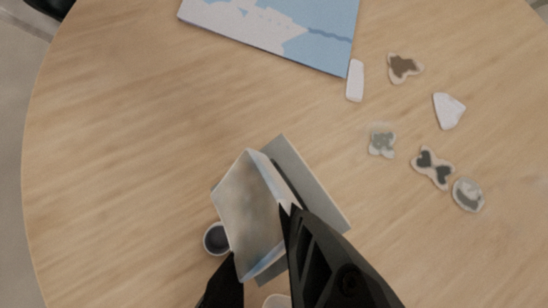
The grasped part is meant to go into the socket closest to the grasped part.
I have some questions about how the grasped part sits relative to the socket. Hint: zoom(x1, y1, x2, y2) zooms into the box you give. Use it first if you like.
zoom(190, 110, 380, 300)
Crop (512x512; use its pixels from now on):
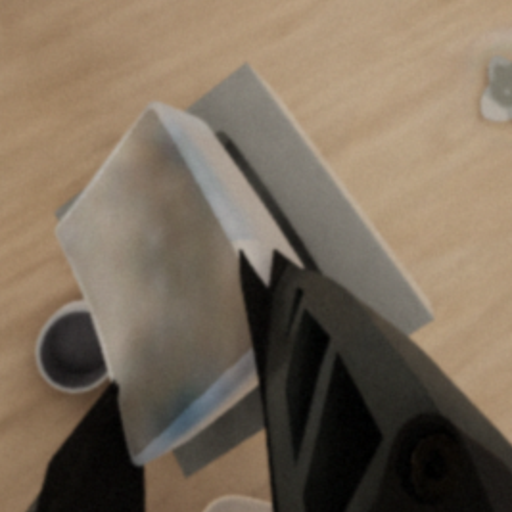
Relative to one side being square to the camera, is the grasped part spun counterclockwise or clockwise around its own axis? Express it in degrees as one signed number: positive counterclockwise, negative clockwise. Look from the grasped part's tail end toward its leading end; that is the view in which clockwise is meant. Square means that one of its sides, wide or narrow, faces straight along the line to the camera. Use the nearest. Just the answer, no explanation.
34
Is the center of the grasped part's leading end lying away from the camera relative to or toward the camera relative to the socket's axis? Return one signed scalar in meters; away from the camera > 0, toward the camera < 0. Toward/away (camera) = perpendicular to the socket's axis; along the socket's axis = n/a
-0.005
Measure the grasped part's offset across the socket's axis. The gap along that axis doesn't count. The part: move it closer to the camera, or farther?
Farther
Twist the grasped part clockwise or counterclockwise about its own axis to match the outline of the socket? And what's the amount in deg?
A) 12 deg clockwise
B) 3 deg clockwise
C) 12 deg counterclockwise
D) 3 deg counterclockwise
B
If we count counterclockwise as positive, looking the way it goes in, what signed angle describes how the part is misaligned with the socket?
3°
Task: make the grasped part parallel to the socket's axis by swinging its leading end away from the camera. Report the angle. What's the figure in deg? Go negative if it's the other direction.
15
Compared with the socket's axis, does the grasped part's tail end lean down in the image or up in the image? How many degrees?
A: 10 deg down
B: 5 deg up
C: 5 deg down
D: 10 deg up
B
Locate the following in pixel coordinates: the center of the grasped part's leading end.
(198, 267)
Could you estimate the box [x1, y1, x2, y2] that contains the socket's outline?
[98, 125, 349, 412]
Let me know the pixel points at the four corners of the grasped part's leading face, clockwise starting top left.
(206, 115), (343, 320), (188, 440), (96, 230)
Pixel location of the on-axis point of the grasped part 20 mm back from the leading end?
(144, 269)
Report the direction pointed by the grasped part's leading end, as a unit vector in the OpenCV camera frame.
[0.57, 0.21, 0.80]
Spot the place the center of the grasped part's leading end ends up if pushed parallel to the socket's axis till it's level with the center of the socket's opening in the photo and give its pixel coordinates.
(227, 262)
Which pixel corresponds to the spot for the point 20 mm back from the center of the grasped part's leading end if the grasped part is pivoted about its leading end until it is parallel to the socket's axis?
(164, 273)
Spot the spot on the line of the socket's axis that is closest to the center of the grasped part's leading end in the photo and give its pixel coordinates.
(180, 267)
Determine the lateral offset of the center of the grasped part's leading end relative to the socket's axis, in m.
0.005 m
